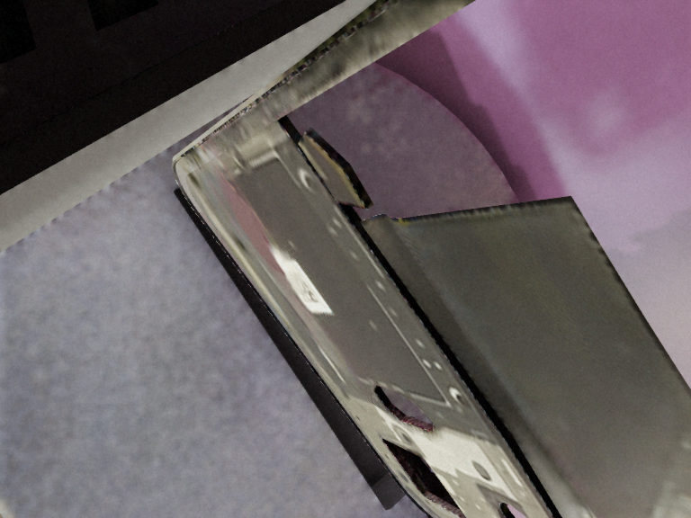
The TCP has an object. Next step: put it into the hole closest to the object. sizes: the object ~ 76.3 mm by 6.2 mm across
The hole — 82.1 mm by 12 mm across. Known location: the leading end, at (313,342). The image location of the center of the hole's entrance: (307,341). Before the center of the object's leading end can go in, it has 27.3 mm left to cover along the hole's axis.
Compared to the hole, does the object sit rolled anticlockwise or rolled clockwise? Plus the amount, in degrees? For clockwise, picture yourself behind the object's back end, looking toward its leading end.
4° anticlockwise

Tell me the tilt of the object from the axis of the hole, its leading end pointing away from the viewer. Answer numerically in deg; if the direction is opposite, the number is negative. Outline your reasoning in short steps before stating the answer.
If it were straight, the object would be seen about 21° from end-on
It's seen about 23° from end-on
Its back end leans 23 - 21 = 2° away from the viewer, so its leading end points toward the viewer
=> -2

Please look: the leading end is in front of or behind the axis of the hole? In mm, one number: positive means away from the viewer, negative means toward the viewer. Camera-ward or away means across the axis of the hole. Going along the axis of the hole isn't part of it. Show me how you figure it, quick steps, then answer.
Leading end at (313,342), hole at (307,341)
Gap along the axis ≈ 27.3 mm
Pushed straight in, it lands at (265,336)
Its miss has a component of 42.0 px toward the viewer
Scale that way ≈ 4.58 px/mm
Offset = 42.0 / 4.58 = 9.2 mm
=> -9.2

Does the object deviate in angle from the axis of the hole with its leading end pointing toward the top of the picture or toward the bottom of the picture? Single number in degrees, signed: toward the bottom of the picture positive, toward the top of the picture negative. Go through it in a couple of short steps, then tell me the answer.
Leading end at (313,342)
50 mm back along its center line: (490,381)
If it were straight, that would be at (483,365)
The difference has a component of 15.2 px toward the bottom of the picture
At about 9.52 px/mm, that's 15.2 / 9.52 = 1.6 mm
Its back end leans asin(1.6 / 50) = 2° that way, so its leading end points toward the top of the picture
=> -2

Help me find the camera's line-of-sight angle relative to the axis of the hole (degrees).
21

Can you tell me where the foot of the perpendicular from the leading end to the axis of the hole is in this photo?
(362,349)
